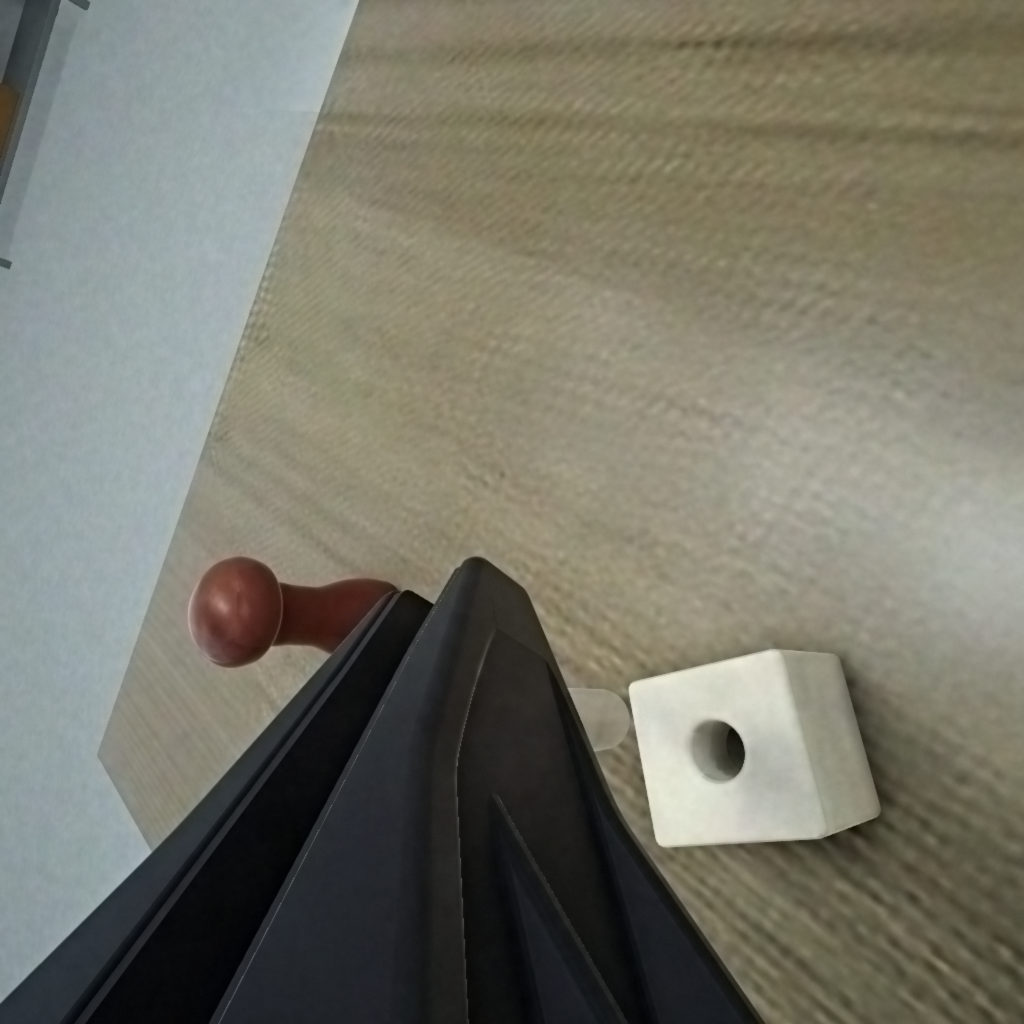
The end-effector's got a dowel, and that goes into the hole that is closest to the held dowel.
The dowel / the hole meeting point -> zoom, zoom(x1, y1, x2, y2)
zoom(470, 560, 800, 890)
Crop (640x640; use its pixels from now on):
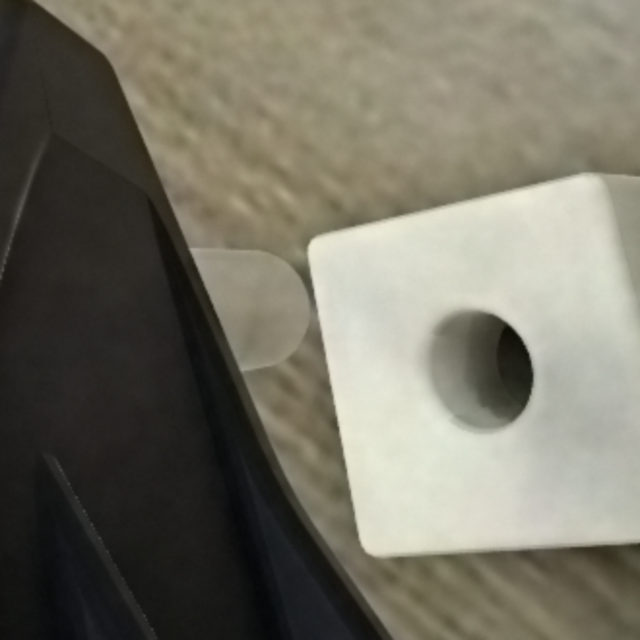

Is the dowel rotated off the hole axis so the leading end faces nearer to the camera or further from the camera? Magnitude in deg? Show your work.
If it were straight, the dowel would be seen about 35° from end-on
It's seen about 18° from end-on
Its tail end leans 35 - 18 = 17° nearer to the camera, so its leading end points further from the camera
Final answer: 17° further

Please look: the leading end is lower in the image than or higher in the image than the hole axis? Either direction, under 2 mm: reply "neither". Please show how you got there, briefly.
Leading end at x=256, y=308, hole at x=474, y=370
Gap along the axis ≈ 23.1 mm
Pushed straight in, it lands at x=403, y=300
Its miss has a component of 76.4 px toward the top of the picture
Scale that way ≈ 11.89 px/mm
Offset = 76.4 / 11.89 = 6.4 mm
Final answer: higher

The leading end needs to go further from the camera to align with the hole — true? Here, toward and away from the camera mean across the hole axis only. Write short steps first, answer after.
Leading end at x=256, y=308, hole at x=474, y=370
Gap along the axis ≈ 23.1 mm
Pushed straight in, it lands at x=403, y=300
Its miss has a component of 60.2 px further from the camera
Scale that way ≈ 10.2 px/mm
Offset = 60.2 / 10.2 = 5.9 mm
Final answer: no
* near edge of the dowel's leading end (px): x=310, y=302
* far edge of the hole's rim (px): x=421, y=374
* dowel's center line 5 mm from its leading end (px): x=236, y=309
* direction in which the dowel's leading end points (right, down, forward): [0.40, 0.21, 0.89]
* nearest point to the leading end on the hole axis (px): x=330, y=389
